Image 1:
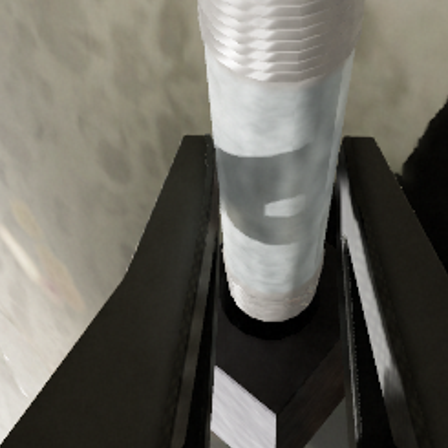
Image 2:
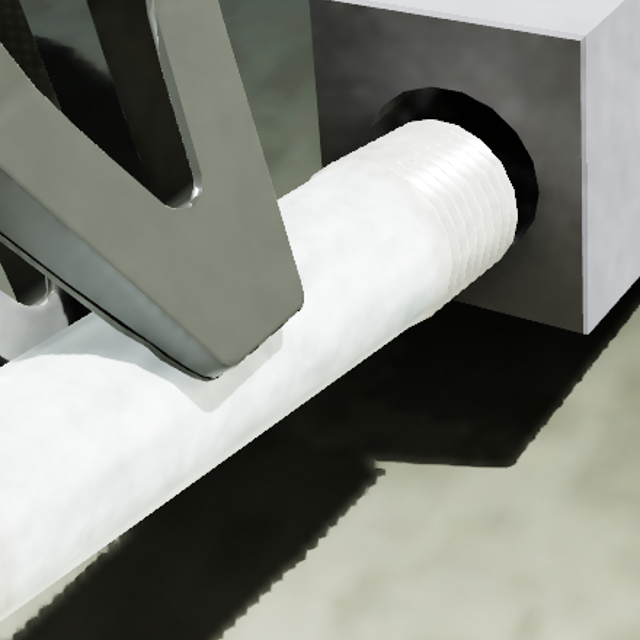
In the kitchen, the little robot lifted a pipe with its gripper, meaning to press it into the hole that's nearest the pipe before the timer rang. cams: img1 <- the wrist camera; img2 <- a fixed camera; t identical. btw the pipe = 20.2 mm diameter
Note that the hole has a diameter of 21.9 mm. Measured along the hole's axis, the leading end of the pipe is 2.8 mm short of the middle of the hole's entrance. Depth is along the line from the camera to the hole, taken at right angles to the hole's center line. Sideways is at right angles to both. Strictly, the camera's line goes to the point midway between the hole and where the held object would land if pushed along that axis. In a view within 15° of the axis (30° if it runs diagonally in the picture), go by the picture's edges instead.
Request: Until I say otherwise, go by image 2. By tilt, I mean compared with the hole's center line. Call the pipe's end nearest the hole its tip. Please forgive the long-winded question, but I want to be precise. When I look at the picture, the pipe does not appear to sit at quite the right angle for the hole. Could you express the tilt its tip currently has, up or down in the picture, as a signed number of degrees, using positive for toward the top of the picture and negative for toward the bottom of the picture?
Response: -6°

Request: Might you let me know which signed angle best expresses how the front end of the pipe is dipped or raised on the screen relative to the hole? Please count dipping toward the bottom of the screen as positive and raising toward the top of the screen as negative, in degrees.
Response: +6°

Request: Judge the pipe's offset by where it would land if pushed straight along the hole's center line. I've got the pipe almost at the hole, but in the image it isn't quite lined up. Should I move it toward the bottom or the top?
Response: top

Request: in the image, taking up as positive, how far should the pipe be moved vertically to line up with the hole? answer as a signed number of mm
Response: +1.5 mm

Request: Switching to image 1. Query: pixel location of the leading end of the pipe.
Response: (272, 278)

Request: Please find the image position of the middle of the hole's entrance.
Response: (270, 291)

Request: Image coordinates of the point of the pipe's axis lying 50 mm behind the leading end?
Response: (276, 159)

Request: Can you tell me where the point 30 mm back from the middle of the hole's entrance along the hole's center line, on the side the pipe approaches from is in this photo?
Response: (270, 215)

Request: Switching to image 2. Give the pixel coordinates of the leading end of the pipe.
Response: (443, 197)

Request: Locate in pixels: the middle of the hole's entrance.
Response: (450, 172)

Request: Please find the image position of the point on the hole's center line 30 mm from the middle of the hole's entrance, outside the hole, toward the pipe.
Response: (314, 298)

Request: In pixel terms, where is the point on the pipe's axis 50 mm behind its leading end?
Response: (167, 379)

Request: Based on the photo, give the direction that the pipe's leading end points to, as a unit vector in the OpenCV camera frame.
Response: [0.70, -0.36, 0.62]

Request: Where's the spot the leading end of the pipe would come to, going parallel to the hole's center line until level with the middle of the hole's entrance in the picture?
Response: (455, 186)

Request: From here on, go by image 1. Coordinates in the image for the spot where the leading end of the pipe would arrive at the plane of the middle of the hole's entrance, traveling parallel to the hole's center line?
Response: (272, 284)

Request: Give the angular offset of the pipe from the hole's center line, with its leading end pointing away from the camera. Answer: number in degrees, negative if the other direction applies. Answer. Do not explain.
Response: +6

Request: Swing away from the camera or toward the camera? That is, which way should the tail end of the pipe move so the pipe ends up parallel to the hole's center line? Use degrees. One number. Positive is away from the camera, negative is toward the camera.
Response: +6
